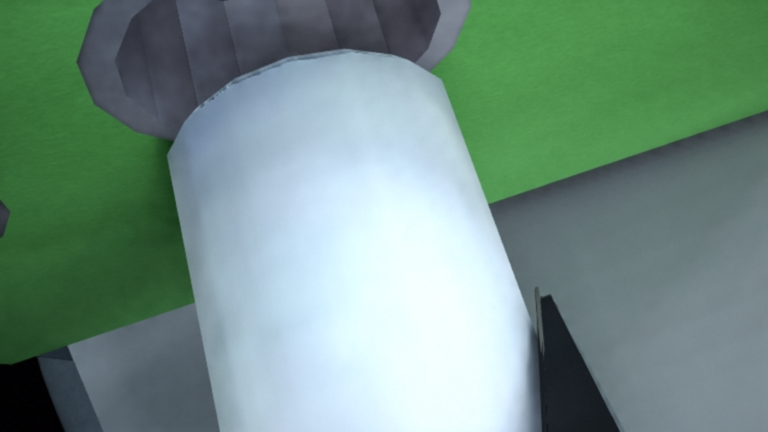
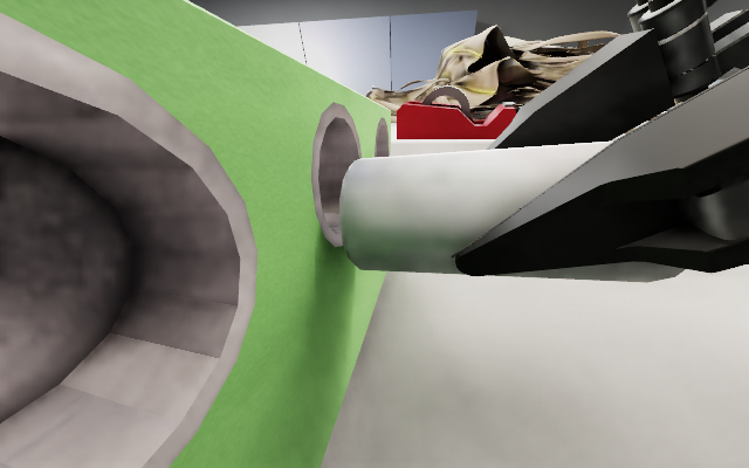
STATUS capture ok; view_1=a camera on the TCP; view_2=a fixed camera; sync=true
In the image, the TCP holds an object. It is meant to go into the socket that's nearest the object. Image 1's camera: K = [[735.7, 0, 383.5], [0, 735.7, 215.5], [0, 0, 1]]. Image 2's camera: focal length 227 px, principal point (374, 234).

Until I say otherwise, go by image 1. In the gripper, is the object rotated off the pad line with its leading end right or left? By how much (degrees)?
Left, 1 degree

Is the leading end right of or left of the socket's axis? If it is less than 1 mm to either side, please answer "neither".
neither

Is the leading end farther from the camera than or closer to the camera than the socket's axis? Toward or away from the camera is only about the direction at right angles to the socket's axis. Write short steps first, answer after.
Image 1: leading end at (309, 128), socket at (285, 54)
Image 2: leading end at (356, 215), socket at (344, 180)
Let g be the gap along the axis, d the offset away from image 1's camera, and s the offset to the right in image 1
s ≈ 0.5 mm
In image 1 it looks 9.6 mm out along the axis: 0.85 g + 0.53 d = 9.6
In image 2 it looks 11.4 mm across the axis (down is positive): 1.0 d + 0.03 s = 11.4
Solving: g = 4.2 mm, d = 11.4 mm
=> Farther

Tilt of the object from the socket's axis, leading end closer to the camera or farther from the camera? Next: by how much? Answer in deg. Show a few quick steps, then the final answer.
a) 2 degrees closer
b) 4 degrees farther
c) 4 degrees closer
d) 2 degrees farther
If it were straight, the object would be seen about 64° from end-on
It's seen about 60° from end-on
Its rear end leans 64 - 60 = 4° closer to the camera, so its leading end points farther from the camera
=> b

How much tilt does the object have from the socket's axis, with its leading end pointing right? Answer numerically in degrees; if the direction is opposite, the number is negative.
-1

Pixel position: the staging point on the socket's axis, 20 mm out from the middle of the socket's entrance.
(328, 214)

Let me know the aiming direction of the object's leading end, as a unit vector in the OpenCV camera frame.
[-0.27, -0.89, 0.37]

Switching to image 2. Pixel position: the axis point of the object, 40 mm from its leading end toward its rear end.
(486, 213)

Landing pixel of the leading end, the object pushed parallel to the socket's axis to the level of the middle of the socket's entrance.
(344, 214)

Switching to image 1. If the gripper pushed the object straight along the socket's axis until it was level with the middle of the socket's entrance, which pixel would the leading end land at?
(301, 99)
